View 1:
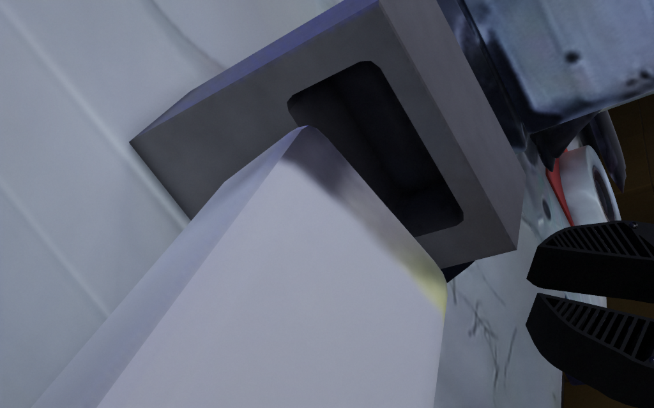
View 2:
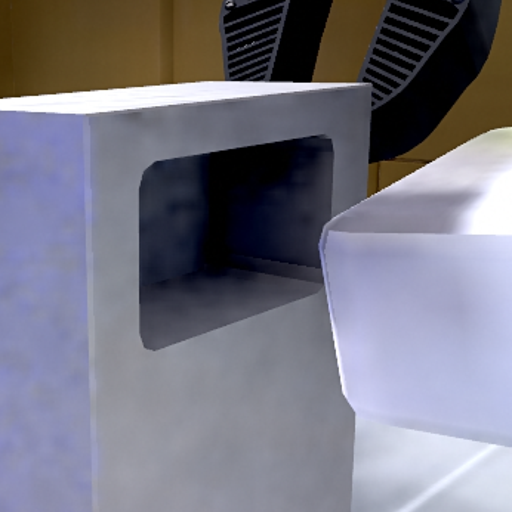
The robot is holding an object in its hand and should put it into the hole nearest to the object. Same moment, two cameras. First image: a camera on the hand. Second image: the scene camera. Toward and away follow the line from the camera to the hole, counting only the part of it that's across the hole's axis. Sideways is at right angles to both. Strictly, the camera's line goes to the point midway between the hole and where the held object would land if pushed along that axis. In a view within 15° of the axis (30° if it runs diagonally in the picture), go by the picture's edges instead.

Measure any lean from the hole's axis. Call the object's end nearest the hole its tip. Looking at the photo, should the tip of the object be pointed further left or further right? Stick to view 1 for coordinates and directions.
It should be pointed further right.

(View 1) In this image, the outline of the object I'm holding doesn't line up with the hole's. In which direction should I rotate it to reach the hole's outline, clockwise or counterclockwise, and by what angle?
Clockwise, 9.7°.

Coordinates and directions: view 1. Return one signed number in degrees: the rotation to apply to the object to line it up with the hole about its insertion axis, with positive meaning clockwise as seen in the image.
9.7

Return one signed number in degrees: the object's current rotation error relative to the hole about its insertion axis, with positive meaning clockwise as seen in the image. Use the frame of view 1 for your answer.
-9.7

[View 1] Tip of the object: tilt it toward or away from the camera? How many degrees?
Toward, 6.6°
